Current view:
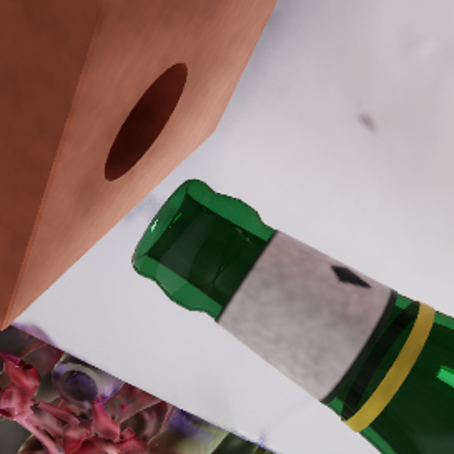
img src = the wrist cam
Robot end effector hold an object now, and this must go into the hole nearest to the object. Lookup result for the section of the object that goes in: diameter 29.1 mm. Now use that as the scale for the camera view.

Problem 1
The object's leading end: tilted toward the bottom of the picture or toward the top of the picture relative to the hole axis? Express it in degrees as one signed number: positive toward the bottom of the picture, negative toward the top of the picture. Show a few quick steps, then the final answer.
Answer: Leading end at (161, 221)
50 mm back along its center line: (339, 334)
If it were straight, that would be at (340, 333)
The difference has a component of 0.9 px toward the bottom of the picture
At about 4.04 px/mm, that's 0.9 / 4.04 = 0.2 mm
Its back end leans asin(0.2 / 50) = 0° that way
Answer: 0
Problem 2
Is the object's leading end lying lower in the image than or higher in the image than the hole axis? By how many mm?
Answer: 18.3 mm lower
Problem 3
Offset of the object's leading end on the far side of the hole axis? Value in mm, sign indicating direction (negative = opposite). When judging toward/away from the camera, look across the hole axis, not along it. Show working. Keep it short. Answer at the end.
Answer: Leading end at (161, 221), hole at (147, 122)
Gap along the axis ≈ 17.8 mm
Pushed straight in, it lands at (94, 178)
Its miss has a component of 12.5 px nearer to the camera
Scale that way ≈ 1.12 px/mm
Offset = 12.5 / 1.12 = 11.2 mm
Answer: -11.2
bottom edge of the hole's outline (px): (107, 180)
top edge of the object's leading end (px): (192, 175)
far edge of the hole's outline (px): (159, 134)
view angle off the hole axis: 76 degrees
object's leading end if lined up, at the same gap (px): (209, 163)
